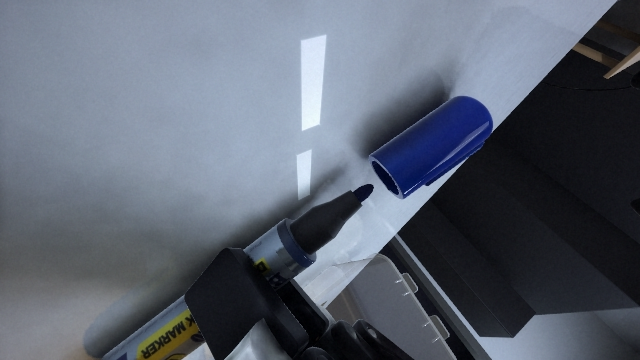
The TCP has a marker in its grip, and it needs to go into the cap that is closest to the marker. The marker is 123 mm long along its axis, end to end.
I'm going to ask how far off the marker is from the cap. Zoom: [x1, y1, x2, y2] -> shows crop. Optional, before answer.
[300, 120, 440, 260]
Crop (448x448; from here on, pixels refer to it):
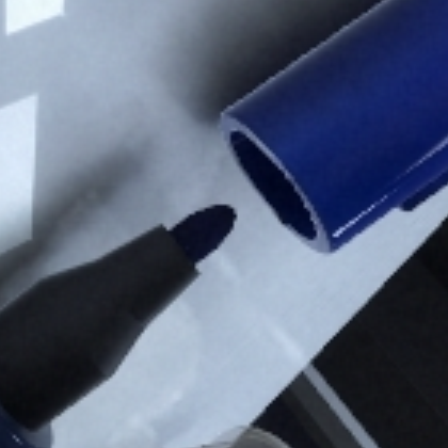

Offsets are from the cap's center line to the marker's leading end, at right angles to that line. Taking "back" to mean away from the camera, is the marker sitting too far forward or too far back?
too far back

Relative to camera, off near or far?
Far

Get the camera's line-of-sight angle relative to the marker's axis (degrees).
85

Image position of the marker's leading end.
(234, 208)

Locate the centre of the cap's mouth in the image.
(272, 184)

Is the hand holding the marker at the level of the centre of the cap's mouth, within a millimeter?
no

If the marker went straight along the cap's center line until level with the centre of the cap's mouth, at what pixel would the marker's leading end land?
(264, 186)

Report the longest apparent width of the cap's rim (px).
137

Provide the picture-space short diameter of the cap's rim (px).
31

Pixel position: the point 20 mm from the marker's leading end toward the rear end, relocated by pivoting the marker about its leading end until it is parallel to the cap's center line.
(80, 318)

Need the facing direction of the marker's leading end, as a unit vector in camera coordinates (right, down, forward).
[0.79, -0.61, -0.08]

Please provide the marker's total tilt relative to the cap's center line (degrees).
5
